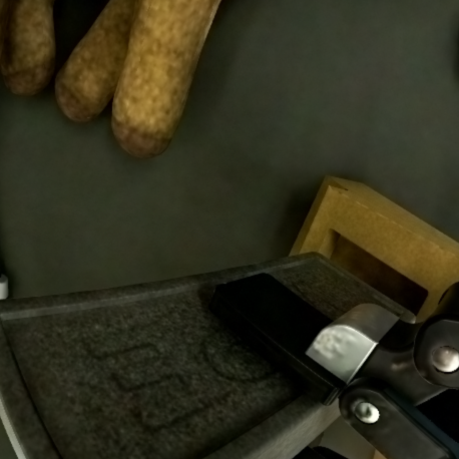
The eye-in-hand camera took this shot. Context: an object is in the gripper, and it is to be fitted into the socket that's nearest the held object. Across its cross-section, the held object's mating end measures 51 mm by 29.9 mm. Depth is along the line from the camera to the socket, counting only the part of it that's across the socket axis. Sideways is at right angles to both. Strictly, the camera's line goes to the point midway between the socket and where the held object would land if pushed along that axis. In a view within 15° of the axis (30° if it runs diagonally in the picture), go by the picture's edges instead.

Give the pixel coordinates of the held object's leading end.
(351, 309)
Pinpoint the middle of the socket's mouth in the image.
(359, 290)
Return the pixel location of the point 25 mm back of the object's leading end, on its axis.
(318, 327)
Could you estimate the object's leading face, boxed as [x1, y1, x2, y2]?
[294, 250, 418, 367]
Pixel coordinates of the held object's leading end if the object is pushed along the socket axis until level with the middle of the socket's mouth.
(361, 307)
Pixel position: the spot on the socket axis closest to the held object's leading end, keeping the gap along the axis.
(348, 292)
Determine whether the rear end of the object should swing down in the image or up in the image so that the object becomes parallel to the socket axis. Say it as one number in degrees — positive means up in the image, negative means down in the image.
9
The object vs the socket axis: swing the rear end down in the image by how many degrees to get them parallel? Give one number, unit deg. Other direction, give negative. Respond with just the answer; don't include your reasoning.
-9
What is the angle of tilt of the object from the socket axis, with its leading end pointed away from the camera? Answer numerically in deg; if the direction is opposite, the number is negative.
3
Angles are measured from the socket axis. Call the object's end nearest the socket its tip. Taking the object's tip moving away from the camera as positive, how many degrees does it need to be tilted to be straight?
-3°
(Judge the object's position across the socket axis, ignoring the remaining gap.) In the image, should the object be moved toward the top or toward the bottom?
Top
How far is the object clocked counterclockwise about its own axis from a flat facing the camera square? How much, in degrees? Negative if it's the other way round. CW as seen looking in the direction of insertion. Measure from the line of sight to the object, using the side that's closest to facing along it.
30
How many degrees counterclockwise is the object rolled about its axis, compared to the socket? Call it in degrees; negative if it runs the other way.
-1
